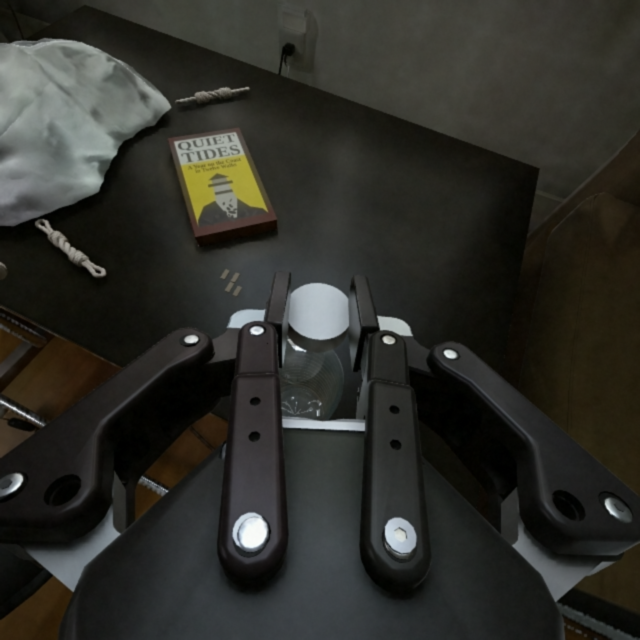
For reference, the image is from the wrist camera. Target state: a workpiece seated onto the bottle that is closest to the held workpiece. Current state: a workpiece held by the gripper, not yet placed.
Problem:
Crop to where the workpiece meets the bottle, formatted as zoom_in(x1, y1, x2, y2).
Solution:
zoom_in(250, 270, 370, 390)
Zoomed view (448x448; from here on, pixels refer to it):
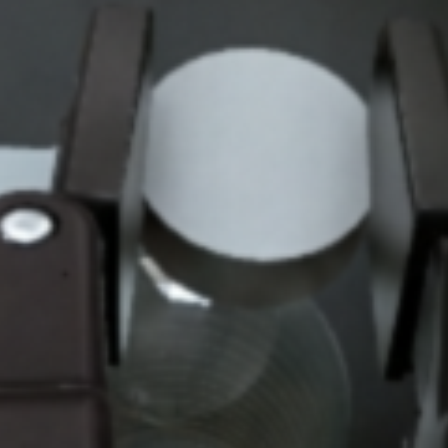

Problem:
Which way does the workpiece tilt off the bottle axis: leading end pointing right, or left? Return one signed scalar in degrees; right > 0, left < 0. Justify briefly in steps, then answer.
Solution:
Leading end at (248,202)
10 mm back along its center line: (256,158)
If it were straight, that would be at (254,166)
The difference has a component of 0.5 px right
At about 8.48 px/mm, that's 0.5 / 8.48 = 0.1 mm
Its top leans asin(0.1 / 10) = 1° that way, so its leading end points left
Answer: -1

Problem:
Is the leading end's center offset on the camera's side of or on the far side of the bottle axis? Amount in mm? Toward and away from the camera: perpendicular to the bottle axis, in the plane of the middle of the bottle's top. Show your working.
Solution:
Leading end at (248,202), bottle at (185,308)
Gap along the axis ≈ 17.2 mm
Pushed straight on, it lands at (240,254)
Its miss has a component of 59.8 px away from the camera
Scale that way ≈ 6.86 px/mm
Offset = 59.8 / 6.86 = 8.7 mm
Answer: 8.7 mm to the far side
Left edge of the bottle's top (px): (91,297)
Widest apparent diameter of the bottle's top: 188 px
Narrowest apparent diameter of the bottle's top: 177 px
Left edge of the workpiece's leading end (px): (131,187)
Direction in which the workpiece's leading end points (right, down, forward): [-0.09, 0.53, 0.84]
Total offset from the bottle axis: 10.9 mm
